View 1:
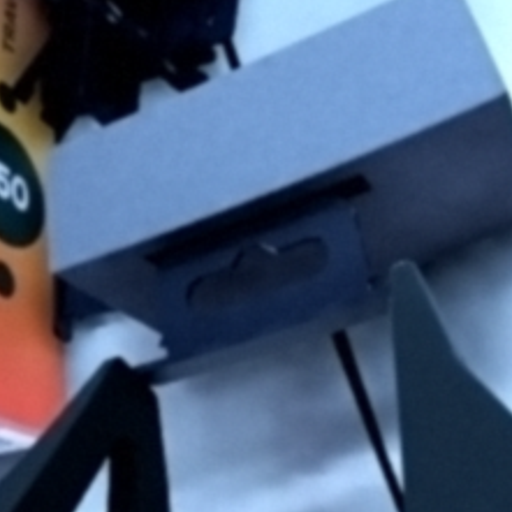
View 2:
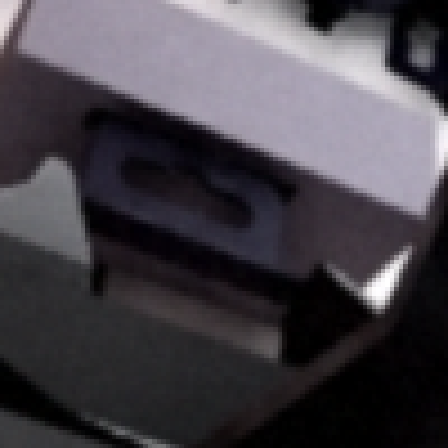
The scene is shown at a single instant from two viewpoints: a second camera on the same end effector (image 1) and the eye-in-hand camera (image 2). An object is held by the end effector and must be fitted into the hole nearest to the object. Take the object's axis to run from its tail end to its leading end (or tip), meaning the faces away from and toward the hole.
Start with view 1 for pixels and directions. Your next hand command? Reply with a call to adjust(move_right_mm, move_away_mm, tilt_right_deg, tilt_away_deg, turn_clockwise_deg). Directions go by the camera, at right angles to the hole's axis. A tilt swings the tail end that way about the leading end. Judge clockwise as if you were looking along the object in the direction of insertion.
adjust(1.4, 1.8, 1, 0, 0)
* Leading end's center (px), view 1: (248, 227)
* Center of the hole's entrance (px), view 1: (255, 225)
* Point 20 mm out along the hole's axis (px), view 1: (274, 319)
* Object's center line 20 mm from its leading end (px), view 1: (265, 322)
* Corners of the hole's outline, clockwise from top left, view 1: (142, 257), (361, 173), (372, 189), (160, 269)
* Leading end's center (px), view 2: (192, 153)
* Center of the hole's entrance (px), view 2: (191, 157)
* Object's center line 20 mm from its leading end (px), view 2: (179, 231)
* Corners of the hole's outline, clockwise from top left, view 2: (93, 104), (300, 188), (283, 206), (80, 124)
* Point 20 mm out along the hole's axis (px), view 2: (178, 235)
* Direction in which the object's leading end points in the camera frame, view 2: [0.13, -0.75, 0.64]
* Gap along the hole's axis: 1 mm
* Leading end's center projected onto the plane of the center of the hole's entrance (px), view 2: (193, 149)
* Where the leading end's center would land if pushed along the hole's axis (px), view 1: (247, 222)
